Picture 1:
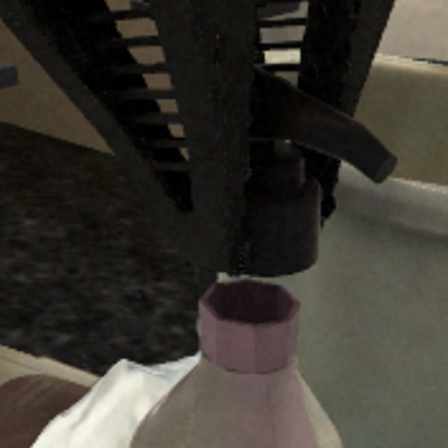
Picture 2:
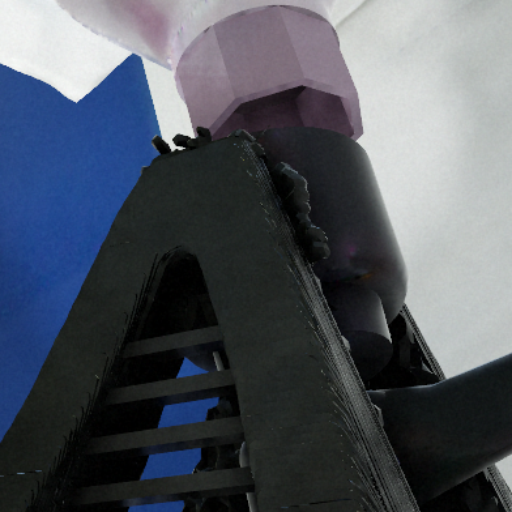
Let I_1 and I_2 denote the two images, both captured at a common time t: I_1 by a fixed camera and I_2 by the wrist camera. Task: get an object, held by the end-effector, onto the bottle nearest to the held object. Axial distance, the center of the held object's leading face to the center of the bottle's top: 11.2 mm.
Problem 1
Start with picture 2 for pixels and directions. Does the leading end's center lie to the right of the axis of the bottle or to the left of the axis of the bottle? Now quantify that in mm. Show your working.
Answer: Leading end at x=259, y=196, bottle at x=282, y=137
Gap along the axis ≈ 11.2 mm
Pushed straight on, it lands at x=239, y=131
Its miss has a component of 38.5 px left
Scale that way ≈ 7.06 px/mm
Offset = 38.5 / 7.06 = 5.5 mm
Answer: left, 5.5 mm
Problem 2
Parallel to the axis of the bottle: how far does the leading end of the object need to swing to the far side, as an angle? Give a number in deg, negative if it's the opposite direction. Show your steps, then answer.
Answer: If it were straight, the object would be seen about 57° from end-on
It's seen about 60° from end-on
Its rear end leans 60 - 57 = 3° to the far side, so its leading end points to the near side
Answer: 3
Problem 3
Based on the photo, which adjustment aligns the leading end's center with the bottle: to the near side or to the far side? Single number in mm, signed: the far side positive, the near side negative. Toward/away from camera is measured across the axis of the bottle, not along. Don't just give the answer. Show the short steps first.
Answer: Picture 2: leading end at x=259, y=196, bottle at x=282, y=137
Picture 1: leading end at x=258, y=249, bottle at x=251, y=301
Let g be the gap along the axis, d the offset away from picture 2's camera, and s the offset to the right in picture 2
s ≈ -5.5 mm
In picture 2 it looks 6.5 mm out along the axis: 0.82 g + 0.58 d + 0.01 s = 6.5
In picture 1 it looks 1.2 mm across the axis (right is positive): -0.87 d + 0.5 s = 1.2
Solving: g = 11.2 mm, d = -4.5 mm
Answer: 4.5
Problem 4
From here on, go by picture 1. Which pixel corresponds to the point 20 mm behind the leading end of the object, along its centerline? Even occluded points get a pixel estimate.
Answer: x=258, y=171
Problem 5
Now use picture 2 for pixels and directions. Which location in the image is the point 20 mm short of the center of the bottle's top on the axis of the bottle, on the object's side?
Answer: x=321, y=256
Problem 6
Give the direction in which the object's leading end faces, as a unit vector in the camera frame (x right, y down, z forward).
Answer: [-0.22, -0.74, 0.63]
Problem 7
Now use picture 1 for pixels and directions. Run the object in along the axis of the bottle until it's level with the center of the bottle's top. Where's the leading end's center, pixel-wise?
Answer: x=256, y=288
